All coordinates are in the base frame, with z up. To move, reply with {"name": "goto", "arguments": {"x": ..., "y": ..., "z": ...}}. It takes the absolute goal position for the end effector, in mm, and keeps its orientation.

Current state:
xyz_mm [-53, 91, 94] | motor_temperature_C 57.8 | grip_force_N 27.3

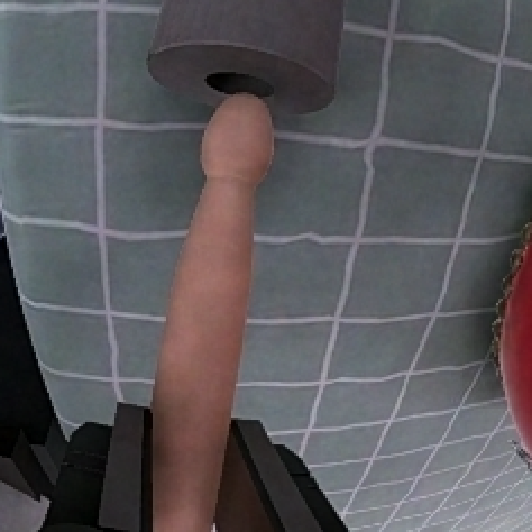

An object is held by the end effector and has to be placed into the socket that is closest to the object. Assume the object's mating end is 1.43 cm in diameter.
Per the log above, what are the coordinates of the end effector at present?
[-53, 91, 94]

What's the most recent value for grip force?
27.3 N
